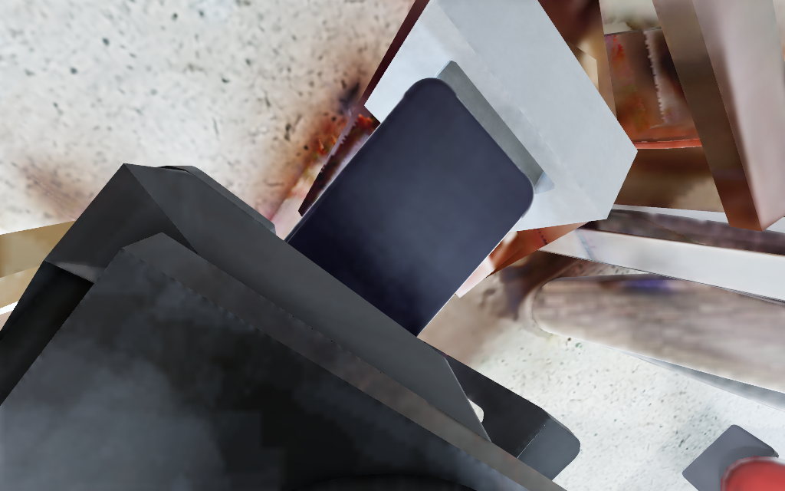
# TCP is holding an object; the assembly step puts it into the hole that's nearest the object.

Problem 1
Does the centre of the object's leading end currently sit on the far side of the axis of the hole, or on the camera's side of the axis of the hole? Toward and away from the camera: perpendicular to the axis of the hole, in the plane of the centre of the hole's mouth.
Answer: Camera's side
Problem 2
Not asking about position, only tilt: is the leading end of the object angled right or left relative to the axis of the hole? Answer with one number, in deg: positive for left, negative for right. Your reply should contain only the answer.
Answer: -6
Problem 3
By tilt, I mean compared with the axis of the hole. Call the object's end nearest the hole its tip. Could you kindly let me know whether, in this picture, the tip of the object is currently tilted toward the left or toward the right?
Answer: The tip is tilted toward the right.
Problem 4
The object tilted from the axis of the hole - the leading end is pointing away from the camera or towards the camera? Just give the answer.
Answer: Towards
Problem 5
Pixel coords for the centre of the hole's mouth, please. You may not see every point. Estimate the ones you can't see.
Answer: [496, 135]
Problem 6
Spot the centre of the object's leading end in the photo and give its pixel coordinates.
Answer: [488, 135]
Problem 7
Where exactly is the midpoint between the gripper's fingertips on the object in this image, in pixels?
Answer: [342, 305]
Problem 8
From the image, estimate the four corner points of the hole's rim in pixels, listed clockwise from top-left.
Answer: [451, 56], [558, 188], [530, 195], [431, 78]
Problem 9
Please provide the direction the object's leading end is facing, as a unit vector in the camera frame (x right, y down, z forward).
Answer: [0.65, -0.76, -0.04]
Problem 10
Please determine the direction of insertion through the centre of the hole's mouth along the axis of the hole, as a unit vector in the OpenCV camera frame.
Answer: [0.57, -0.77, 0.30]
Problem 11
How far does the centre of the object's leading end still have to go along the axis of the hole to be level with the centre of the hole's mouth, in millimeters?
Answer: 14.9 mm
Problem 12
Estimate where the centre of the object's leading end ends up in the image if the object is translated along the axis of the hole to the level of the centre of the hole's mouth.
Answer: [502, 115]
